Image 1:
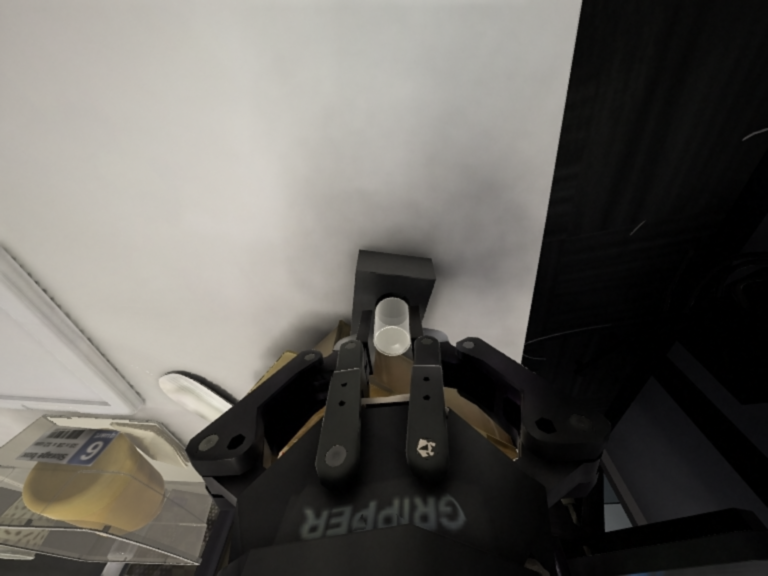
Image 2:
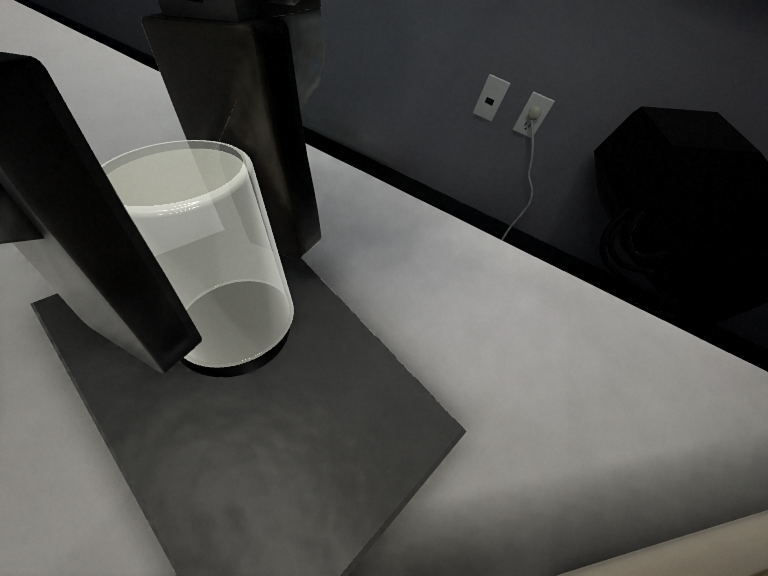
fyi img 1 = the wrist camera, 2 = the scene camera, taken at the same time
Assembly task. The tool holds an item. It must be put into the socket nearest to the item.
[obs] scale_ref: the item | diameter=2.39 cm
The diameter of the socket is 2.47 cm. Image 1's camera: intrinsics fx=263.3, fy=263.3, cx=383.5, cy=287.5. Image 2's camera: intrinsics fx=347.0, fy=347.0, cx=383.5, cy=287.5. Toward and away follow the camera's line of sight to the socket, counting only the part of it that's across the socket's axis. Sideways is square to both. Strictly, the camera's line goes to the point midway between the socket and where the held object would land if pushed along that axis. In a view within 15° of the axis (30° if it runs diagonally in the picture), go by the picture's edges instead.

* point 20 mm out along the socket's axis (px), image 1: [393, 327]
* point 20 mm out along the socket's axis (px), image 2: [220, 266]
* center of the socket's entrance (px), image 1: [392, 305]

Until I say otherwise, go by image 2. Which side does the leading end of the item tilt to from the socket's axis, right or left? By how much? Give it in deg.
right, 7.9 degrees
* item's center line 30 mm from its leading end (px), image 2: [179, 188]

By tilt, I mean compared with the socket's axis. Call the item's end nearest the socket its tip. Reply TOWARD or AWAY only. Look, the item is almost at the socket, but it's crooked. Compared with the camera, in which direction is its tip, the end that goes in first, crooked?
TOWARD

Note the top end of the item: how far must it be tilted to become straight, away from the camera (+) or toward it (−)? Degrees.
-11.4°
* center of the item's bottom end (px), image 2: [235, 318]
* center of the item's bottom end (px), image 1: [392, 312]
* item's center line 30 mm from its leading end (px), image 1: [392, 338]

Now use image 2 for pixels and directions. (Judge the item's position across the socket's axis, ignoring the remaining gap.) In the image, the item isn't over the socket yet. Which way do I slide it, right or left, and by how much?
Left, 0.8 mm

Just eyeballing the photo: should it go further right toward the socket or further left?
It should go further left.
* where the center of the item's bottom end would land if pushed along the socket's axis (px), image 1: [392, 307]
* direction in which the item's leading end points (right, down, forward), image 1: [0.04, -0.43, 0.90]
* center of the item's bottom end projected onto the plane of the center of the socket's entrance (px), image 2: [237, 329]

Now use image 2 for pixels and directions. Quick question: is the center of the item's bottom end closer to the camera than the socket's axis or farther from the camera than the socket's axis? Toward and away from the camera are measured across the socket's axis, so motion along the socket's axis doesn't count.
closer

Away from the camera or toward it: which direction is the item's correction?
Away from the camera.
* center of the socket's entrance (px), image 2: [232, 324]
